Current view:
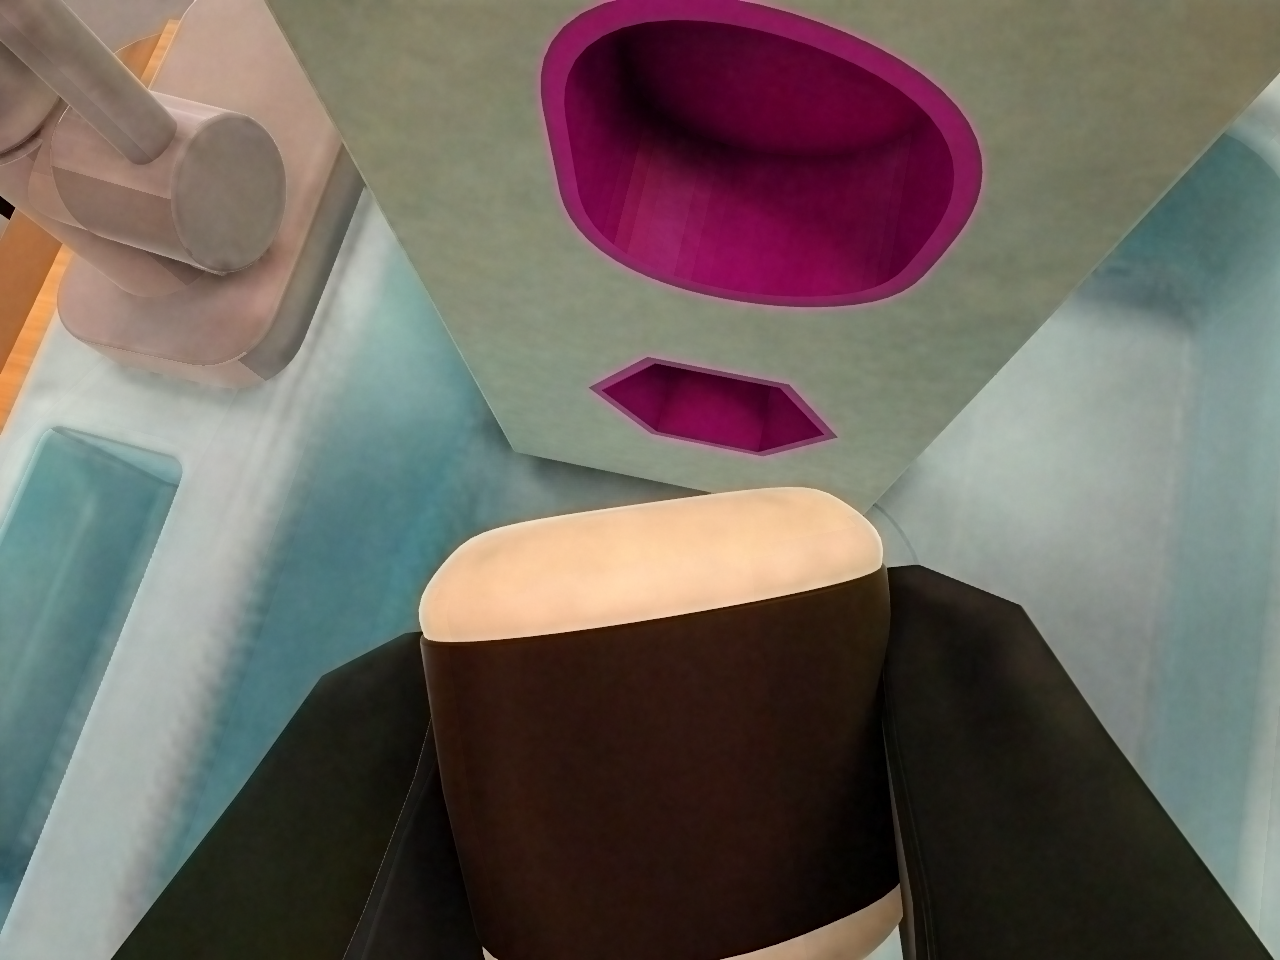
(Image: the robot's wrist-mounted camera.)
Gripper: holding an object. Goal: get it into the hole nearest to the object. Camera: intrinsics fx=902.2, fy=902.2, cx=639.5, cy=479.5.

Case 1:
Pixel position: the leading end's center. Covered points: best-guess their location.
x=638, y=503
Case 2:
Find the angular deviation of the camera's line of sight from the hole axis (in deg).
56.7 deg
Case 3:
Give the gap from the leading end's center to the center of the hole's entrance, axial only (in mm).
37.3 mm
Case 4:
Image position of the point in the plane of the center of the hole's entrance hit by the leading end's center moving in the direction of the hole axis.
x=728, y=109
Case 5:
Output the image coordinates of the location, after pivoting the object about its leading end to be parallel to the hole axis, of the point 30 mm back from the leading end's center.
x=546, y=904
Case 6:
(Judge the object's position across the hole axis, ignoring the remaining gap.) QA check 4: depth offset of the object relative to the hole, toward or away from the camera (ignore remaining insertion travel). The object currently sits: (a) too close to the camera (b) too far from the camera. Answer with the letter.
a
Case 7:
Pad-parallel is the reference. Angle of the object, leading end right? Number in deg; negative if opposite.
-1.3
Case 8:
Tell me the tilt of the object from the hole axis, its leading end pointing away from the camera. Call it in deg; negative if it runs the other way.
-12.7
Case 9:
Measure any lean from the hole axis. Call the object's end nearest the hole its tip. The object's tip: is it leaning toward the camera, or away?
toward
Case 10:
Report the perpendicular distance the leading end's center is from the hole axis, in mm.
11.7 mm
